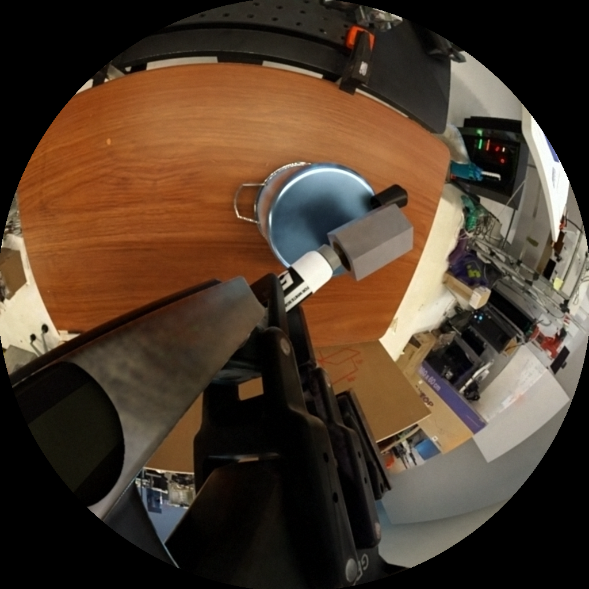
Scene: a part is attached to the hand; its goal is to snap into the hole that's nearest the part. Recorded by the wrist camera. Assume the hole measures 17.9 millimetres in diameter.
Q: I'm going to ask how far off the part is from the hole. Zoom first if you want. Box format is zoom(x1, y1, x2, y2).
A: zoom(240, 190, 380, 330)
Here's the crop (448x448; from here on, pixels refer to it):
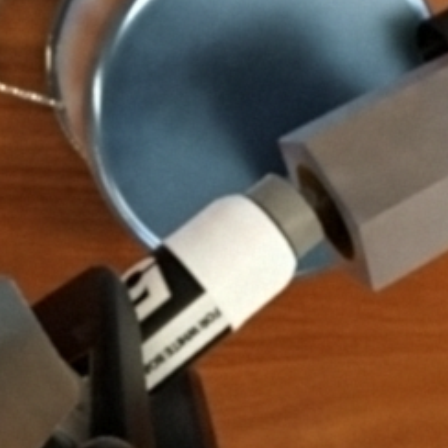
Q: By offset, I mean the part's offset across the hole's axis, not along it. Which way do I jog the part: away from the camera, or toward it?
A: away
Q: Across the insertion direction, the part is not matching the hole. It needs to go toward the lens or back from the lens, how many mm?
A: Back from the lens, 4.2 mm.
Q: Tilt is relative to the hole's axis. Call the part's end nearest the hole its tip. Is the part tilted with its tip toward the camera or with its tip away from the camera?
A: It's tilted 5° with its tip away from the camera.
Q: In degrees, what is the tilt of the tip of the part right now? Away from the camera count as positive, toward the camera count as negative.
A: +5°
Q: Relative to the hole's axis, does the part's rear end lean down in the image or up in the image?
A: Down
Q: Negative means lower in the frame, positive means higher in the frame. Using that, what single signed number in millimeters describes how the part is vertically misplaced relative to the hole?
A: +3.7 mm
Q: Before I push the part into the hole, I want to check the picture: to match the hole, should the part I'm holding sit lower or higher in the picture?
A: lower
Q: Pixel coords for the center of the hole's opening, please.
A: (325, 212)
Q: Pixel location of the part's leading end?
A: (313, 192)
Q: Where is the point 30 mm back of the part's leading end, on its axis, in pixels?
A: (163, 314)
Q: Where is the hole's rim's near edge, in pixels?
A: (337, 207)
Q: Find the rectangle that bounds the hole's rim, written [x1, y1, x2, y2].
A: [296, 163, 354, 261]
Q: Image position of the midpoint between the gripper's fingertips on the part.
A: (100, 350)
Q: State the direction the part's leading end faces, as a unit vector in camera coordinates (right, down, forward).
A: [0.77, -0.63, 0.02]
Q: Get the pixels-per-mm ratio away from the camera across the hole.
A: 1.4
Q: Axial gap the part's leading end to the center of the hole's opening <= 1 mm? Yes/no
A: Yes
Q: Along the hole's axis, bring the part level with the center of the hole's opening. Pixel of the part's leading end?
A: (318, 189)
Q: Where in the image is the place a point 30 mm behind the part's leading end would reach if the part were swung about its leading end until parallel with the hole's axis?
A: (144, 286)
